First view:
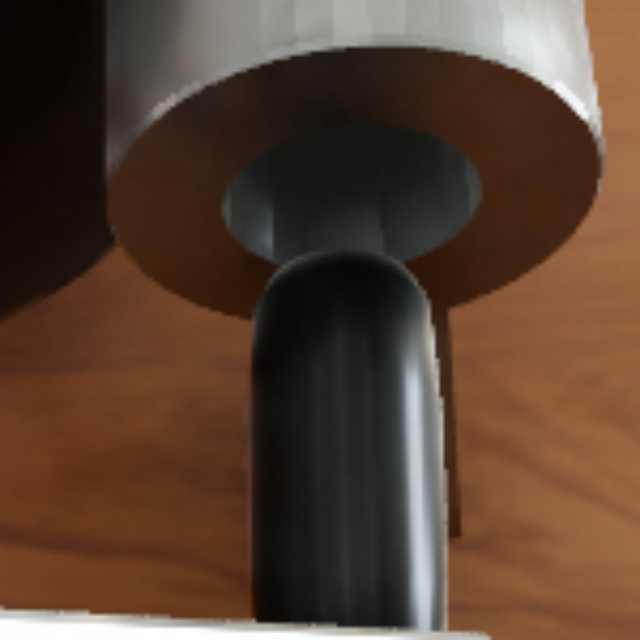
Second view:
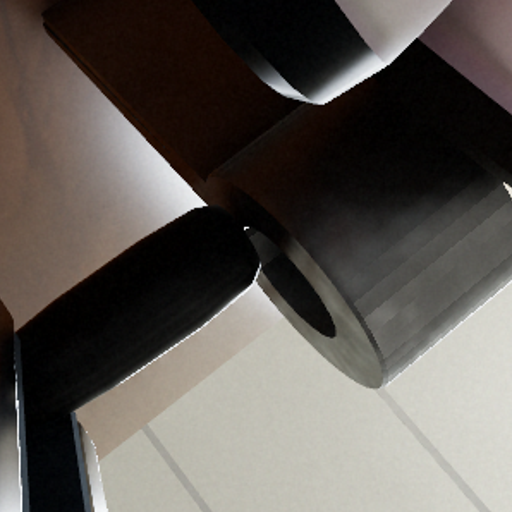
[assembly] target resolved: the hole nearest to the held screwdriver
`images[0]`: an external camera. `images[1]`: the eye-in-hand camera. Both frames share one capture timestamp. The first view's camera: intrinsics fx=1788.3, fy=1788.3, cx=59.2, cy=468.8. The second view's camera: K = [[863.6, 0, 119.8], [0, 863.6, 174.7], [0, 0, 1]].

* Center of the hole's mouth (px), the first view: [350, 203]
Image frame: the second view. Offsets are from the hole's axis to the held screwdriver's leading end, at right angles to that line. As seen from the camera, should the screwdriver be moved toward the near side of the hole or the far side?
near
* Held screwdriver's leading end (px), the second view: [243, 233]
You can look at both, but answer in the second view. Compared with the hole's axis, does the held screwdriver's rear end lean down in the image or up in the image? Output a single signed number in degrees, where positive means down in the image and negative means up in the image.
-3
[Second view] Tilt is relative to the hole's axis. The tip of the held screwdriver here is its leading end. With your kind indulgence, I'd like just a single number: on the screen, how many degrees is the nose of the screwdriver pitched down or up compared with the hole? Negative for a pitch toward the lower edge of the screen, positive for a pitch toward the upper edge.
-3°
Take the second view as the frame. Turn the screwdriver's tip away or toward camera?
toward
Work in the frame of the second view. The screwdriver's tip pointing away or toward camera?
away
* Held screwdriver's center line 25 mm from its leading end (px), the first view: [346, 550]
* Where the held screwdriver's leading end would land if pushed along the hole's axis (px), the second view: [244, 232]
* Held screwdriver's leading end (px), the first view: [340, 272]
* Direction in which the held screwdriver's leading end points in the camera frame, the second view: [0.82, -0.54, 0.16]
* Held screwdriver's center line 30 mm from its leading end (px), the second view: [76, 348]
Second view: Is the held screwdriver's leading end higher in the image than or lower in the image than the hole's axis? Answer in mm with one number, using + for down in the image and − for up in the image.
-9.6
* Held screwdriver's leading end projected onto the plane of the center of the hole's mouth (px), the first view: [340, 270]
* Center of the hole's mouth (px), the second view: [288, 282]
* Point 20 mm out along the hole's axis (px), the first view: [367, 427]
